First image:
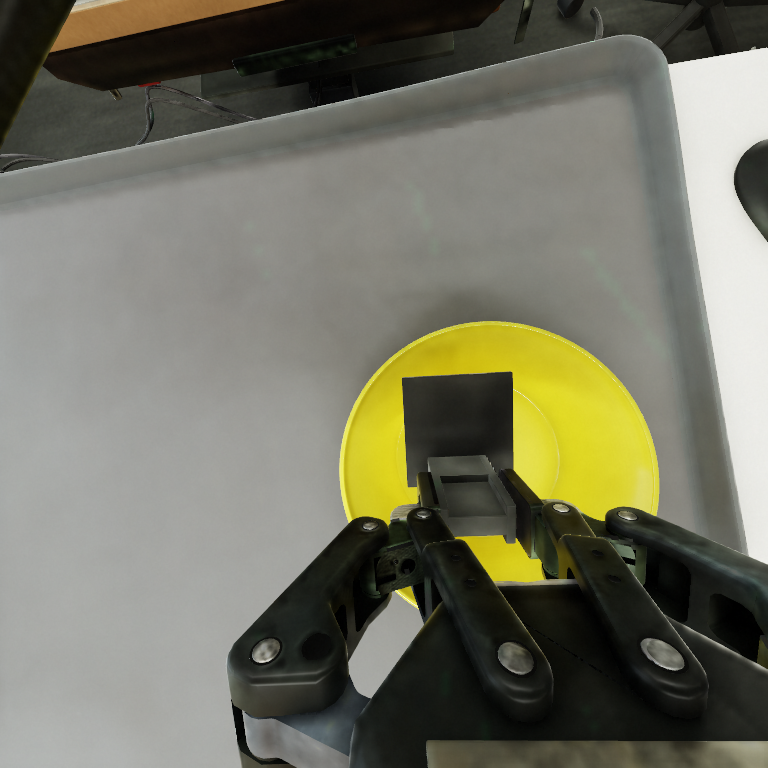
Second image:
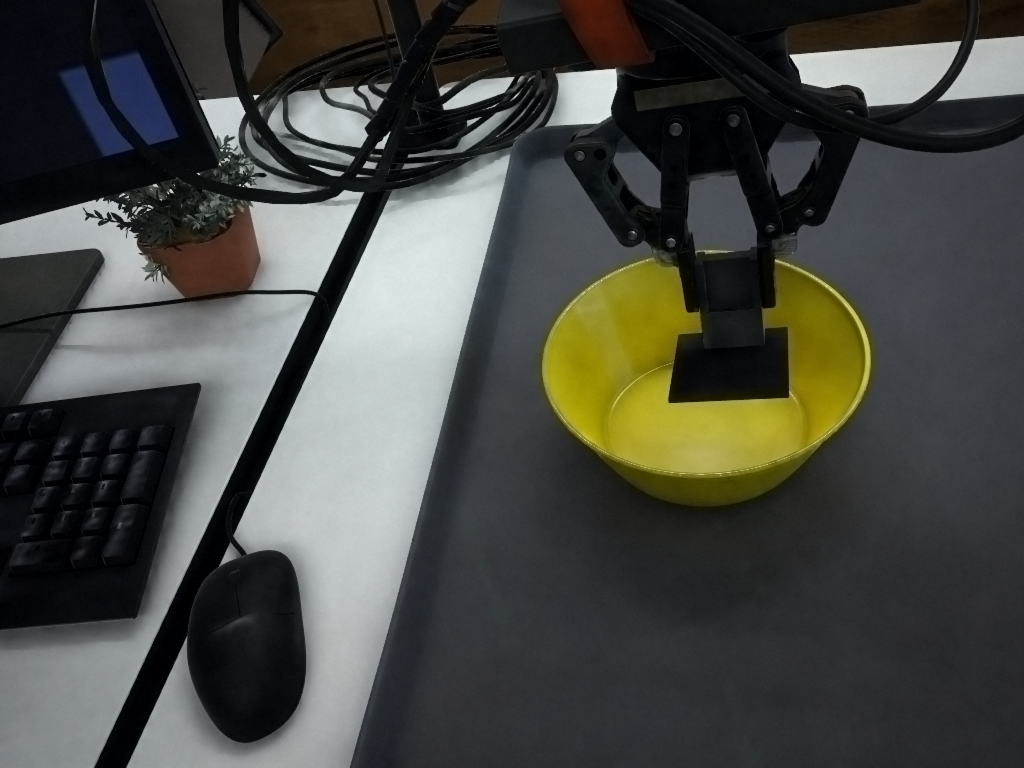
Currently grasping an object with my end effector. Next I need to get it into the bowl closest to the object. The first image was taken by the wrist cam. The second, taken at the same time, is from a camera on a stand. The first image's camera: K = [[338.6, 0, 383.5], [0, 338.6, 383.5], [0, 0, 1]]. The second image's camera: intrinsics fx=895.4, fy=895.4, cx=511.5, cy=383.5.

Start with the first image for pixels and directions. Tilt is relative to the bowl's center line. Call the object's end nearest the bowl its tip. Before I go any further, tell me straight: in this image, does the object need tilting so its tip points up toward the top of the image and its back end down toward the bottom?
No
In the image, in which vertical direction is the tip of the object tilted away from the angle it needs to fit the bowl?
Up
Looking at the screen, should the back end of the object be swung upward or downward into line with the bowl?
upward
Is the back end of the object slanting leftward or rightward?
It slants rightward.
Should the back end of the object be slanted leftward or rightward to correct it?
It should be slanted leftward.
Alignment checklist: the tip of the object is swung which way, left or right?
left
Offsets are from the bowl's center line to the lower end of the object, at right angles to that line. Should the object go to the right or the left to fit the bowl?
It should go to the right.
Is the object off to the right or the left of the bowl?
It's off to the left.
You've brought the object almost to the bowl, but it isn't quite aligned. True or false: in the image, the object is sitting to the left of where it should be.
True
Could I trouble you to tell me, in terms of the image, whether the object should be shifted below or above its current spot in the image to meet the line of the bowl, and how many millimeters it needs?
Below, 26.8 mm
